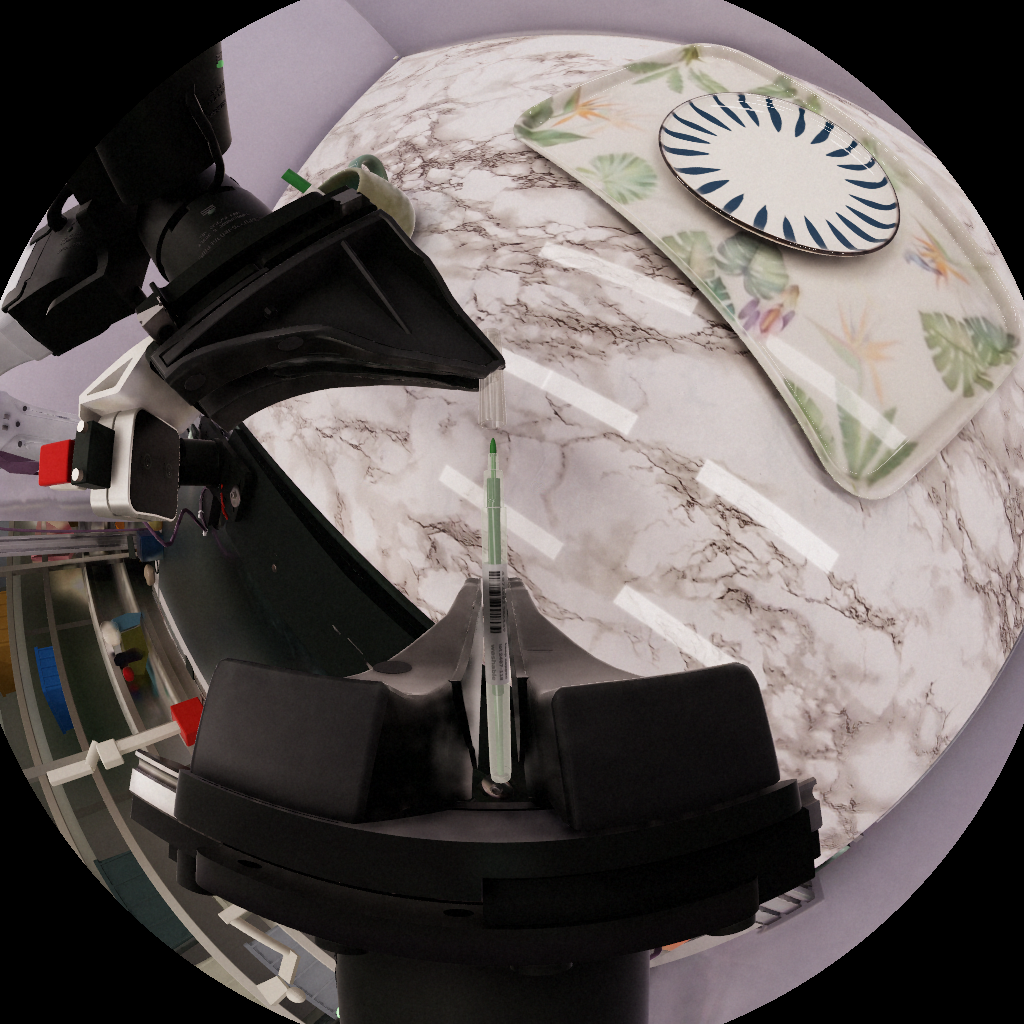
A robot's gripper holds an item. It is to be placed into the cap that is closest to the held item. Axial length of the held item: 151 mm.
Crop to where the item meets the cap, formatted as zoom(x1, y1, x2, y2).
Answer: zoom(450, 390, 570, 510)
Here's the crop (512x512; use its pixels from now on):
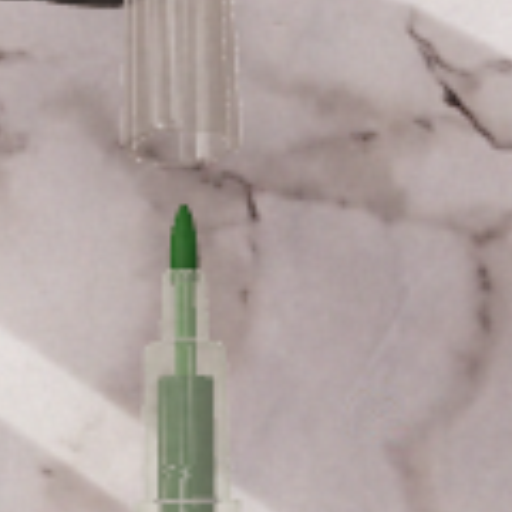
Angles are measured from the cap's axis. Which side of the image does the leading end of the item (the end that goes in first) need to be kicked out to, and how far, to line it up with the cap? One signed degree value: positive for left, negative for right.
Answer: 2°
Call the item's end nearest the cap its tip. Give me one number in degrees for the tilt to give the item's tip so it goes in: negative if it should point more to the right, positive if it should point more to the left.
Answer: +2°
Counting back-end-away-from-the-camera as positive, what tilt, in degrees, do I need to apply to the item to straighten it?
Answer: -6 degrees
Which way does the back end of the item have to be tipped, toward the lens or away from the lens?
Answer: Toward the lens
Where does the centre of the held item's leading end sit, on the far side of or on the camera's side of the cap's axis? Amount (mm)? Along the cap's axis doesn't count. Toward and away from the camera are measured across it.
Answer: 5.6 mm to the far side
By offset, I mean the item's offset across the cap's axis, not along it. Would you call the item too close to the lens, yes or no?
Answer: No
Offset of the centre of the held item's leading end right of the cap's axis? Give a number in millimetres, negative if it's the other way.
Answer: -0.1
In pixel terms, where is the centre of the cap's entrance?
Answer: (182, 146)
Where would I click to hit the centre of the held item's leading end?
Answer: (183, 204)
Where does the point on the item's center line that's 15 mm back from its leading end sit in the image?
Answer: (185, 367)
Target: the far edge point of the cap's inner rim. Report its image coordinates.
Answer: (183, 162)
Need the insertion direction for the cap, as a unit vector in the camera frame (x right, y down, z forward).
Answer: [-0.05, -0.99, 0.10]
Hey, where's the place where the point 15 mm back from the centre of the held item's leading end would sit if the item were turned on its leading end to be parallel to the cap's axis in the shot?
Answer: (189, 365)
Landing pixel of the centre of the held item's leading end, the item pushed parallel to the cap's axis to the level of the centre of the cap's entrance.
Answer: (182, 166)
